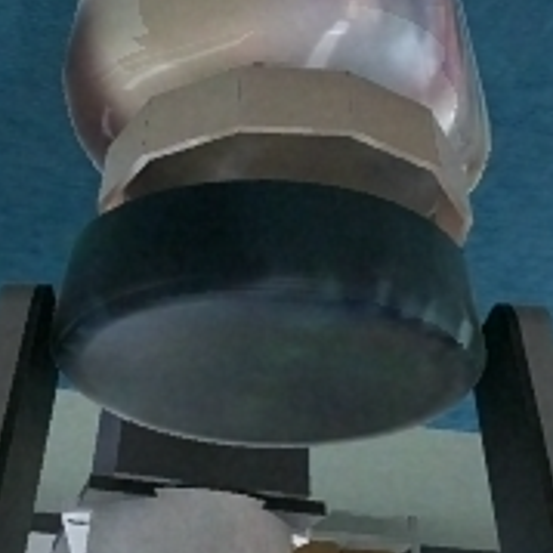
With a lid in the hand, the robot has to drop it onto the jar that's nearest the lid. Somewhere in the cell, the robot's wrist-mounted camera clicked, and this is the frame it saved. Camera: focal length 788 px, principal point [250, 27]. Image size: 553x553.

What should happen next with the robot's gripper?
Move the lid 2.6 mm right and 5.2 mm toward the camera. Then slide it straight on.
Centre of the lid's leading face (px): [267, 293]
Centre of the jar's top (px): [282, 239]
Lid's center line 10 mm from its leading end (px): [266, 355]
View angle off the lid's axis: 64.5°
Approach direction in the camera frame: [0.03, -0.70, 0.71]
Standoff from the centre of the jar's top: 7.0 mm
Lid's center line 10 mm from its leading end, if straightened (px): [266, 354]
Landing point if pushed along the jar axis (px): [267, 255]
